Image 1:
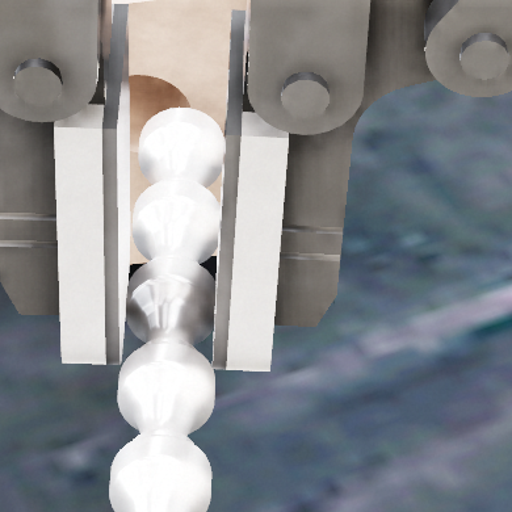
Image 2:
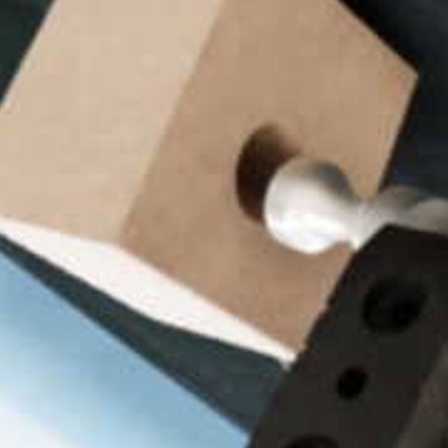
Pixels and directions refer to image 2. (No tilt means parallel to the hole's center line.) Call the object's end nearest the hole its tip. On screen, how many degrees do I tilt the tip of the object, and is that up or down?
6°, down

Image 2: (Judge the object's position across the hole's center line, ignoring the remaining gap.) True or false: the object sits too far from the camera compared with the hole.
False

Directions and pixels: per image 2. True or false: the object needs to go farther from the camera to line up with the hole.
True

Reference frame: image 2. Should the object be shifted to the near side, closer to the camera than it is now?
No

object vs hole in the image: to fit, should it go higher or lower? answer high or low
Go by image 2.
high

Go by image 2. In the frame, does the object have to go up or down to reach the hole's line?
It has to go up in the frame.

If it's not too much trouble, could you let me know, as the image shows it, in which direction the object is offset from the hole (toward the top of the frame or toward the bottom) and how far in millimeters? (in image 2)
Toward the bottom of the frame, 2.7 mm

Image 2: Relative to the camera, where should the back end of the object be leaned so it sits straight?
Away from the camera

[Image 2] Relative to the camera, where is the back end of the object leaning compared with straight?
Toward the camera

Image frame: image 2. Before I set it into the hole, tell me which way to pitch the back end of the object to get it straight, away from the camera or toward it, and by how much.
Away from the camera by 4°
